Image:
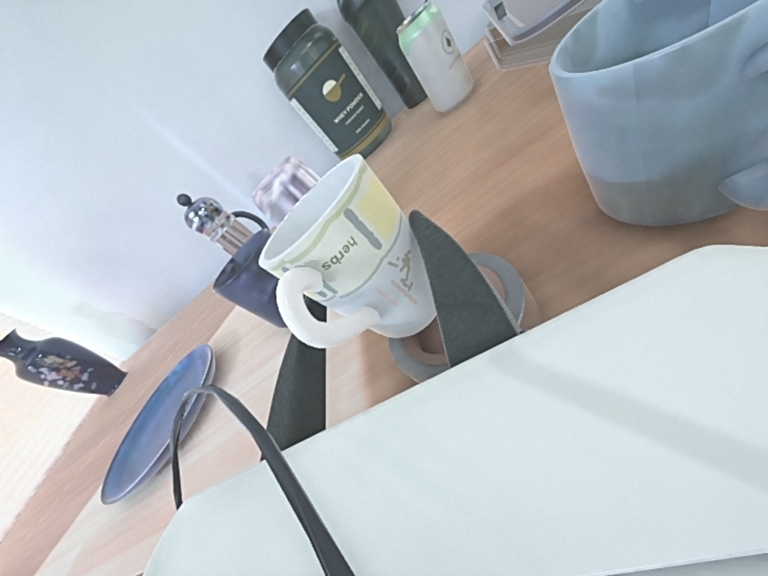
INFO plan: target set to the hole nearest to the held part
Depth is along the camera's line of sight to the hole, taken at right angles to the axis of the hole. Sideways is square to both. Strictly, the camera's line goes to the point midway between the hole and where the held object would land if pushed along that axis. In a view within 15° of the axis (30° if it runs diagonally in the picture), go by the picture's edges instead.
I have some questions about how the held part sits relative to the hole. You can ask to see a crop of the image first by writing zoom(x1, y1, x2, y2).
zoom(270, 110, 540, 380)
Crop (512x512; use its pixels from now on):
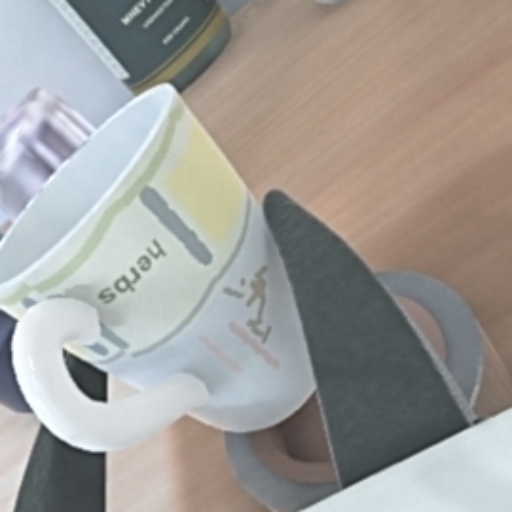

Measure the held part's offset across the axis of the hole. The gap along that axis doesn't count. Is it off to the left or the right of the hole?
left

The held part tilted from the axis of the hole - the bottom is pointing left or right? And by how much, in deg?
right, 1°

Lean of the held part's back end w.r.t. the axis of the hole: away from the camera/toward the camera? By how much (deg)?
away, 2°

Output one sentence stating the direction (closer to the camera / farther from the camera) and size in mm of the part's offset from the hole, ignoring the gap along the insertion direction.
The part is 19.2 mm farther from the camera.

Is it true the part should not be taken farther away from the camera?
Yes
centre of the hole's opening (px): (334, 379)
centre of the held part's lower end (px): (271, 371)
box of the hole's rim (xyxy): [259, 306, 423, 463]
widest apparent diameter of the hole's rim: 184 px
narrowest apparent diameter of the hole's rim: 132 px
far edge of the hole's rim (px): (292, 340)
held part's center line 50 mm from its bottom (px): (171, 278)
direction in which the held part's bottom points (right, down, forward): [0.64, 0.57, 0.51]
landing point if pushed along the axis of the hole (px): (278, 377)
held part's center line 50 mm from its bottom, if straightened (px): (175, 278)
